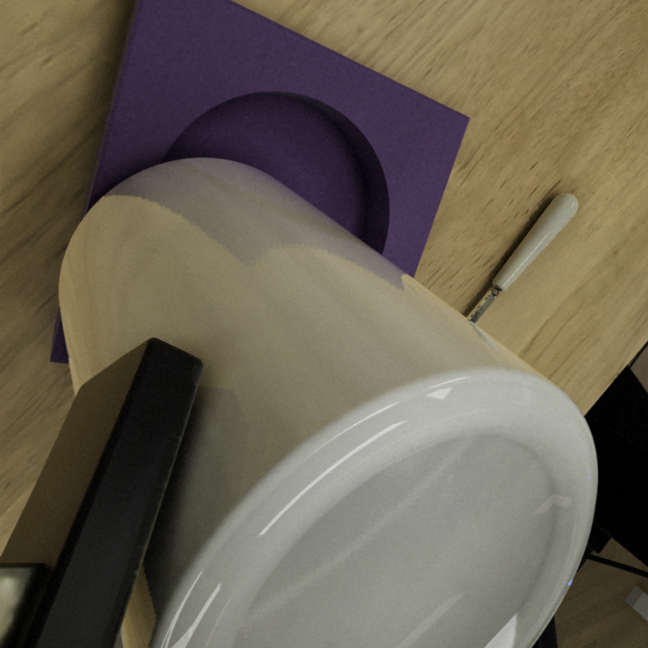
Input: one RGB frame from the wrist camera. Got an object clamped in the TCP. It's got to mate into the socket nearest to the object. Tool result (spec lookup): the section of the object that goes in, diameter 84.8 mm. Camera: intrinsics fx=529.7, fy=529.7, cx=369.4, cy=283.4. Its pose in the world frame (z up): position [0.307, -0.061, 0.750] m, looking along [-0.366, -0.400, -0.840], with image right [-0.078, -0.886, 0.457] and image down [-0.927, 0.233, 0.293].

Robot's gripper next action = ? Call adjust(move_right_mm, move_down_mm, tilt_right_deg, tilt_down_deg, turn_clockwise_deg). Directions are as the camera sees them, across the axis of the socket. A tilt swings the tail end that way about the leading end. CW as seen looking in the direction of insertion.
adjust(27.1, -18.0, -1, -2, 0)
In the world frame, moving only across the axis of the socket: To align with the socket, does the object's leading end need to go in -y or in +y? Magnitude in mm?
28.6 mm -y
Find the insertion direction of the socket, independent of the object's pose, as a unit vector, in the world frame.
[0.00, 0.00, -1.00]
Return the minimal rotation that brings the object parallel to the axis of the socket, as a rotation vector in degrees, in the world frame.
[-1, 2, 0]
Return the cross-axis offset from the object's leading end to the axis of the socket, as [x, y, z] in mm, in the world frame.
[15.6, -28.6, 0.0]
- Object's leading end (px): x=207, y=288
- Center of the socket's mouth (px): x=280, y=224
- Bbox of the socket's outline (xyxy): [146, 92, 388, 340]
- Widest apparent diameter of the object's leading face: 269 px
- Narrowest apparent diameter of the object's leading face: 241 px
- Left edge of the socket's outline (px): x=146, y=239
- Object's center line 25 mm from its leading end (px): x=226, y=317
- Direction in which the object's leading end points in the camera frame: [-0.47, -0.32, 0.82]
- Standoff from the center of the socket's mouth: 2.6 mm
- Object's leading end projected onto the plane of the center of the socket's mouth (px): x=205, y=286
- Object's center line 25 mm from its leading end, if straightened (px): x=224, y=314
